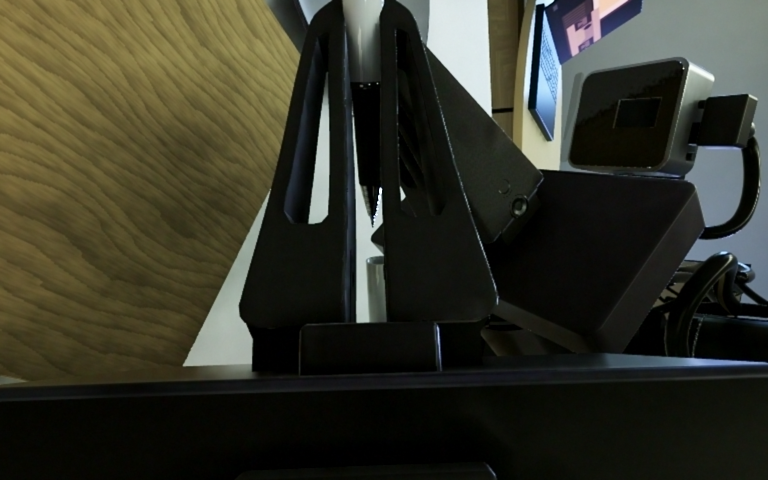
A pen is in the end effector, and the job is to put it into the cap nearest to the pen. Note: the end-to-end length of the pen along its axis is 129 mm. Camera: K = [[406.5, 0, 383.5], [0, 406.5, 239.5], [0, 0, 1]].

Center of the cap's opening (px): (380, 260)
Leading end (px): (372, 227)
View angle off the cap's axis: 72°
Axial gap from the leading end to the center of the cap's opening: 12.2 mm
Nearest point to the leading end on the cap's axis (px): (379, 220)
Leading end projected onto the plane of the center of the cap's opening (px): (374, 269)
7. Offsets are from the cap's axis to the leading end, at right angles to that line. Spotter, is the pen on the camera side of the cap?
Yes
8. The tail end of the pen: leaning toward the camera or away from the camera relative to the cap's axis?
Toward
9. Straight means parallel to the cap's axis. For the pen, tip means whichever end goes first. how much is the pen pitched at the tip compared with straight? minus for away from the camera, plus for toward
-9°
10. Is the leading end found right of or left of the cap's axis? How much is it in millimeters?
Left, 1.8 mm
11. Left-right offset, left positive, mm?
1.8 mm
